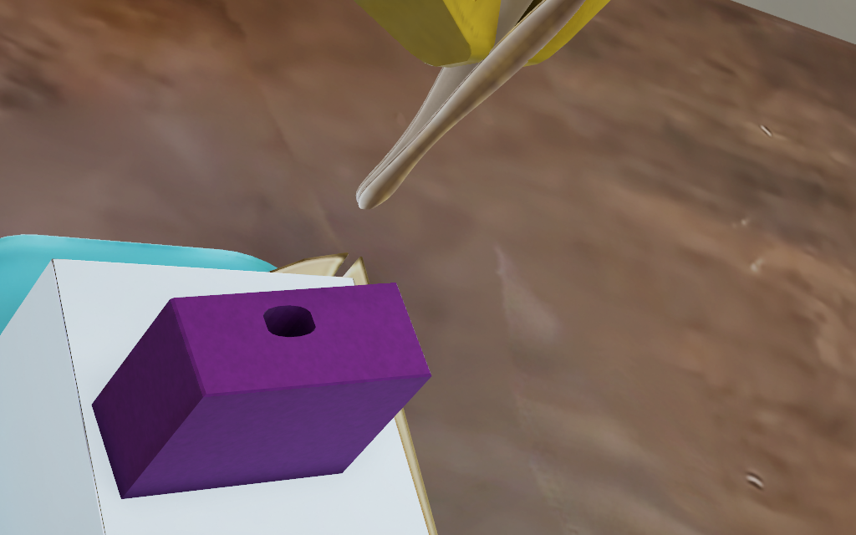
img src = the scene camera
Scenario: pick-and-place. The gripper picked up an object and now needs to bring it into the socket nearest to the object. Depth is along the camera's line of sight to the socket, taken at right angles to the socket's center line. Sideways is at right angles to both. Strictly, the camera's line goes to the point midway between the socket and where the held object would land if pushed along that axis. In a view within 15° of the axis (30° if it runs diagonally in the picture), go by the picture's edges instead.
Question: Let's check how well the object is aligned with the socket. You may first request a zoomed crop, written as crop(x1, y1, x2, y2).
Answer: crop(140, 40, 470, 370)
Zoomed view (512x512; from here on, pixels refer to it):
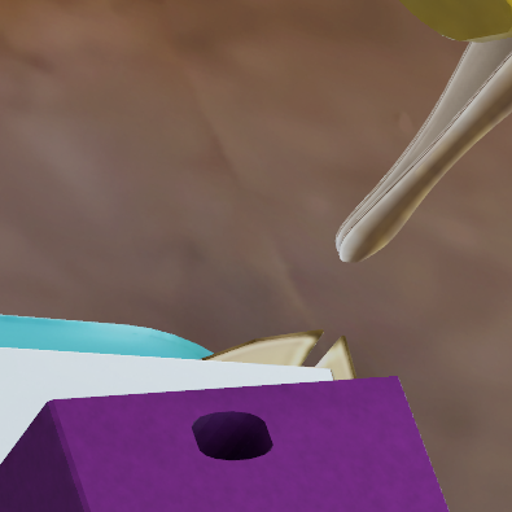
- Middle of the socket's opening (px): (232, 435)
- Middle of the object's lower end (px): (349, 252)
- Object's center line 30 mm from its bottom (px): (488, 87)
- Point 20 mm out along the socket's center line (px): (309, 340)
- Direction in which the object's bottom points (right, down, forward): [-0.47, 0.52, 0.71]
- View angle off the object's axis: 45 degrees
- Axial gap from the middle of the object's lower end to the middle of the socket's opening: 37 mm
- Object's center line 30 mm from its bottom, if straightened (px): (482, 87)
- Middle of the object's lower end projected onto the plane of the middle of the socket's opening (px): (201, 435)
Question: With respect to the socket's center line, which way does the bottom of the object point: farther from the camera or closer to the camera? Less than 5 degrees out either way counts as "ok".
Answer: ok
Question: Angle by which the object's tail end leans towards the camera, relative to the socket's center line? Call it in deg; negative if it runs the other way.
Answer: -1
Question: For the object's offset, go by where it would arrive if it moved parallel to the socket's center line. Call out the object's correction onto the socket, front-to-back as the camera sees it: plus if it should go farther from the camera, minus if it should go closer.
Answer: +3 mm
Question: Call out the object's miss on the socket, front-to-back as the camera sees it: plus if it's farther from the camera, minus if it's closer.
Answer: -3 mm
